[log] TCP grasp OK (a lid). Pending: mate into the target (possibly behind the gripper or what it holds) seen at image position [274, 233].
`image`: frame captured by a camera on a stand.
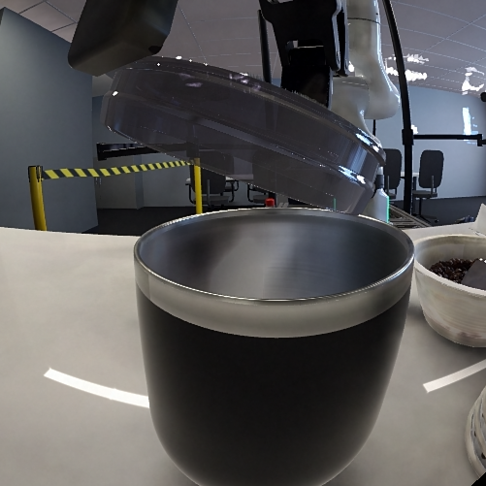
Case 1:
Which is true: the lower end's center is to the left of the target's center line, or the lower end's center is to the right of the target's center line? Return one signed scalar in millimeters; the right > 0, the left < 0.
-11.7
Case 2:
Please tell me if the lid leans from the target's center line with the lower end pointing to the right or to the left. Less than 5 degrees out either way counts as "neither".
Left
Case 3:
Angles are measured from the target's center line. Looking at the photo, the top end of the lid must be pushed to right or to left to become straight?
left
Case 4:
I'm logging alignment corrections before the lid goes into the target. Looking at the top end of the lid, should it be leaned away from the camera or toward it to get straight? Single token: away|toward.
away
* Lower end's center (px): [231, 163]
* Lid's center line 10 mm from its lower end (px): [243, 129]
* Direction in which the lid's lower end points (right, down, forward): [-0.33, 0.93, 0.19]
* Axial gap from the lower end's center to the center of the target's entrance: 20.5 mm
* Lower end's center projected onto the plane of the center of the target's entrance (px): [233, 234]
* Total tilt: 22 degrees
